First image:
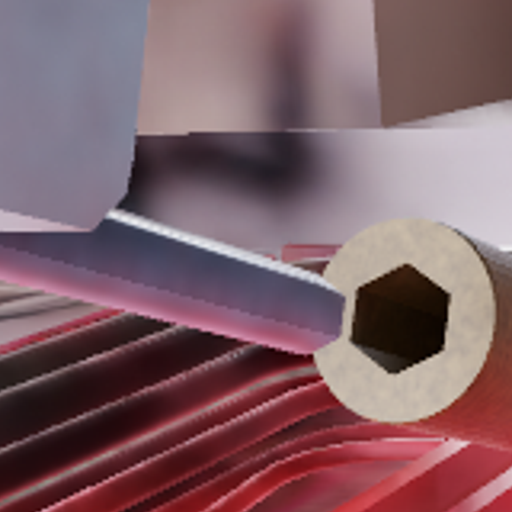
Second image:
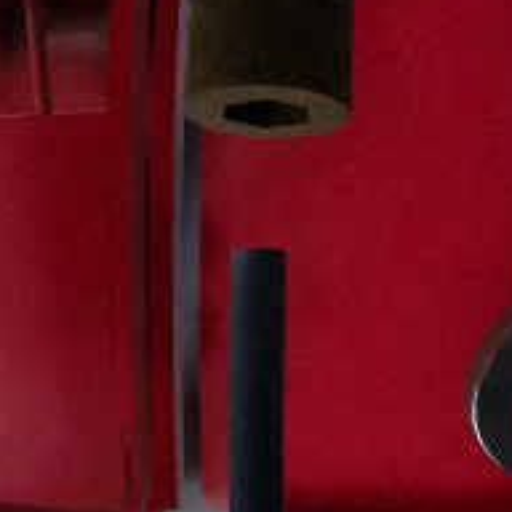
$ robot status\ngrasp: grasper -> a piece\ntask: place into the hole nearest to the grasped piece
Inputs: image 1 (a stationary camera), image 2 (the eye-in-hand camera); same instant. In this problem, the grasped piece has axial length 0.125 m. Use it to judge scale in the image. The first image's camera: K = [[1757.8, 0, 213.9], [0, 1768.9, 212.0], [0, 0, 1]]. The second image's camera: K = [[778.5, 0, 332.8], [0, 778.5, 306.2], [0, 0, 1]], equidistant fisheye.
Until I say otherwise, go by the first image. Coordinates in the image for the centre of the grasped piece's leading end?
(312, 314)
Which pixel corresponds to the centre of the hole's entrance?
(399, 318)
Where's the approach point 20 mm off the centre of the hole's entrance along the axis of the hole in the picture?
(276, 278)
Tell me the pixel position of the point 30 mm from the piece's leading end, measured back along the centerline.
(83, 247)
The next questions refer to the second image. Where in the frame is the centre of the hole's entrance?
(266, 114)
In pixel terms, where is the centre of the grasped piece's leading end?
(259, 251)
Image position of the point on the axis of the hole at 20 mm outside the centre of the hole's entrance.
(258, 311)
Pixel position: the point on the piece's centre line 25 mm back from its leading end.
(258, 500)
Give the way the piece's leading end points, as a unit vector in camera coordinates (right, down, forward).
[0.00, -1.00, 0.06]
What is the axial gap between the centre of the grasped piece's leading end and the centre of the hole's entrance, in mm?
14 mm
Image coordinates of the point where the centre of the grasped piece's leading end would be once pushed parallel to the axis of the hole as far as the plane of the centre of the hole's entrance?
(264, 119)
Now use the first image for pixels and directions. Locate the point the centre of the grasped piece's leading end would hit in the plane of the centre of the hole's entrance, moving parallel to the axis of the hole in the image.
(394, 340)
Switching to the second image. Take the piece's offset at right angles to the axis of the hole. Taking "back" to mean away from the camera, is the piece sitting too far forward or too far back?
too far back
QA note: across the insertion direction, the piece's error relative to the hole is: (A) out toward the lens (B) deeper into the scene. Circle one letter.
B
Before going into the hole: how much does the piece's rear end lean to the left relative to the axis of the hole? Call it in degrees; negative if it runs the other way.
-1
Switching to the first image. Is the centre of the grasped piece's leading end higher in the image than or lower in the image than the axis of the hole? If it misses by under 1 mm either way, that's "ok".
lower
